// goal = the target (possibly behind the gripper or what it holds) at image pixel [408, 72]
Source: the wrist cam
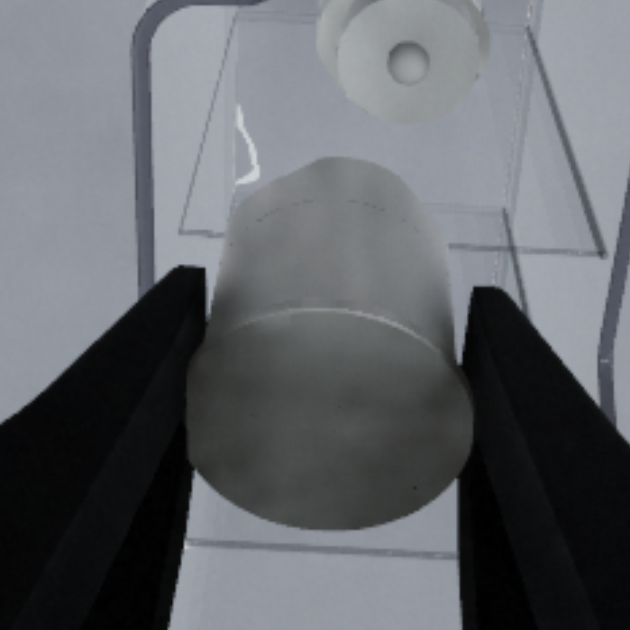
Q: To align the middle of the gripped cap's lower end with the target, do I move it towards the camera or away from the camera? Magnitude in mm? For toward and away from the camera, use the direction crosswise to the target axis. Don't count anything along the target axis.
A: Towards, 5.2 mm

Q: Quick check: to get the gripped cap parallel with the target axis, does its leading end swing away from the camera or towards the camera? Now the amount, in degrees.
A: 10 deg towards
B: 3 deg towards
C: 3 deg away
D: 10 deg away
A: C

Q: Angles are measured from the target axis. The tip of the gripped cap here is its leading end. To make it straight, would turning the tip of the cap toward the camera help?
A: No

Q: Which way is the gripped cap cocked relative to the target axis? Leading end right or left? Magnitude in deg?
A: Right, 1 deg

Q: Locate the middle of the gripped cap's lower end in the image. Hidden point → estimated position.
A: (336, 251)

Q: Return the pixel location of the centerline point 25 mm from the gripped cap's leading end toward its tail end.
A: (325, 418)

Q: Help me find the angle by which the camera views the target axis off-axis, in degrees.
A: 25 deg

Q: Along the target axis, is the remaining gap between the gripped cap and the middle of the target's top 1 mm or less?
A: No

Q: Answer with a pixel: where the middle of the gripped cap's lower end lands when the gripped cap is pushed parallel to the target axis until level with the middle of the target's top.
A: (341, 109)
